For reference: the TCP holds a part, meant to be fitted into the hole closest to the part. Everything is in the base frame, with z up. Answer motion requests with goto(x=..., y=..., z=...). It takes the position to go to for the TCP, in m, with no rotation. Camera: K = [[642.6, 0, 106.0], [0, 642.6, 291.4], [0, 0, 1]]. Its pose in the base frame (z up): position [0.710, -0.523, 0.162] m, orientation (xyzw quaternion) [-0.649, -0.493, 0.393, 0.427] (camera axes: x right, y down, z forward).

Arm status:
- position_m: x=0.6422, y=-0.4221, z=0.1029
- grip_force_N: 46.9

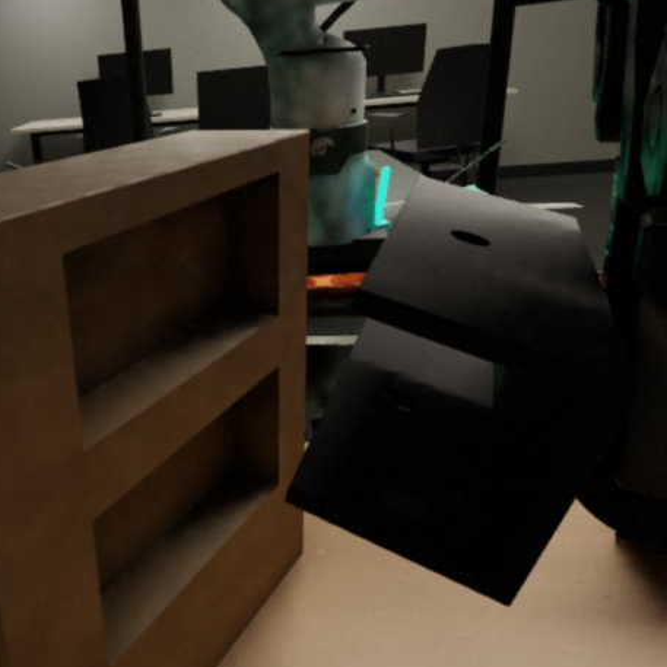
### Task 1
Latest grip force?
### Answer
46.9 N
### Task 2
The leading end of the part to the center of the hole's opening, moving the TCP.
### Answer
goto(x=0.6126, y=-0.4444, z=0.1001)
